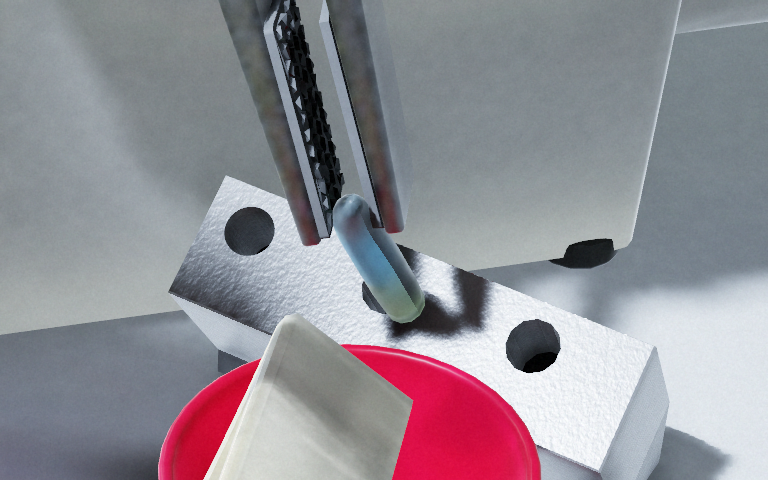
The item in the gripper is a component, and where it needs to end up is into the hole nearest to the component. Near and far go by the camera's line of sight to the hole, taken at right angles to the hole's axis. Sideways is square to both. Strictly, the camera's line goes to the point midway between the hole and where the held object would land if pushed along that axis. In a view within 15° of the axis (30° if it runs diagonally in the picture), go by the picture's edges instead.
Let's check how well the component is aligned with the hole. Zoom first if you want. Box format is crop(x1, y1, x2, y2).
crop(320, 250, 470, 400)
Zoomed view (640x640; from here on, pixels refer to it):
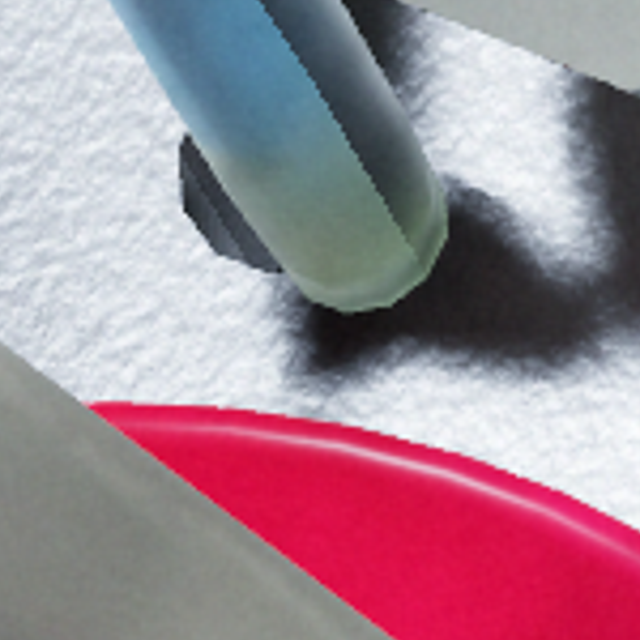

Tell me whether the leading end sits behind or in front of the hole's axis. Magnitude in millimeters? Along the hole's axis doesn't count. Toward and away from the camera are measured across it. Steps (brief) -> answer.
Leading end at [364, 230], hole at [292, 160]
Gap along the axis ≈ 1.5 mm
Pushed straight in, it lands at [369, 238]
Its miss has a component of 106.3 px toward the viewer
Scale that way ≈ 17.31 px/mm
Offset = 106.3 / 17.31 = 6.1 mm
Answer: 6.1 mm in front

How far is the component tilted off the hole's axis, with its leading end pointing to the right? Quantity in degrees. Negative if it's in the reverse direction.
+1

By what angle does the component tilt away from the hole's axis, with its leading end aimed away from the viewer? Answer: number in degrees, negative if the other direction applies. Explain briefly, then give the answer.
If it were straight, the component would be seen about 19° from end-on
It's seen about 23° from end-on
Its rear end leans 23 - 19 = 4° away from the viewer, so its leading end points toward the viewer
Answer: -4

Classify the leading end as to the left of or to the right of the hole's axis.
Right
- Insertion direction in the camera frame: [0.17, 0.31, 0.93]
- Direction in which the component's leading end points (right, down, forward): [0.21, 0.35, 0.91]
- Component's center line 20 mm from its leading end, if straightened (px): [301, 121]
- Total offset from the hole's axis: 6.3 mm
